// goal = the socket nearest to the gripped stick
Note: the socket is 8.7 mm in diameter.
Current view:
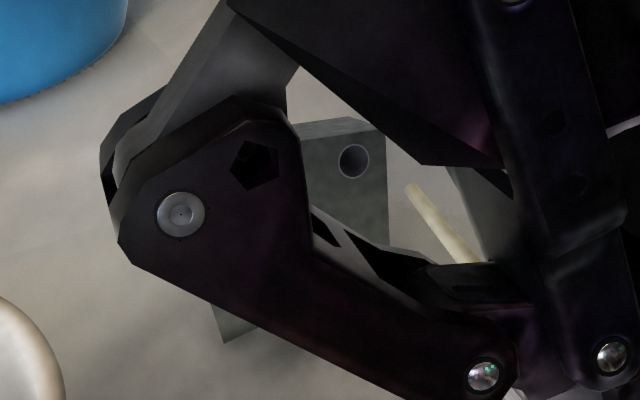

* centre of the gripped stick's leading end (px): (410, 187)
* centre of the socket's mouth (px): (353, 161)
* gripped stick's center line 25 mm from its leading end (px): (452, 241)
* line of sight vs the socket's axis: 30°
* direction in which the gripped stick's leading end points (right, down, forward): [-0.32, -0.50, 0.80]
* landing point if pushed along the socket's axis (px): (355, 166)
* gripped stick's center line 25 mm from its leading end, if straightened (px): (465, 209)
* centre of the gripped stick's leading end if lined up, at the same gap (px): (408, 182)
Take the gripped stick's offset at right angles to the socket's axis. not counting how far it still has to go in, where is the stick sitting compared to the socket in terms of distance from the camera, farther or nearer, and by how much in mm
farther, 1.2 mm
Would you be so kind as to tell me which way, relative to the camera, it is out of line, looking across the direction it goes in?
Away from the camera
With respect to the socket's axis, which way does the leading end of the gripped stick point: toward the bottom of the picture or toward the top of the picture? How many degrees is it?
up, 19°
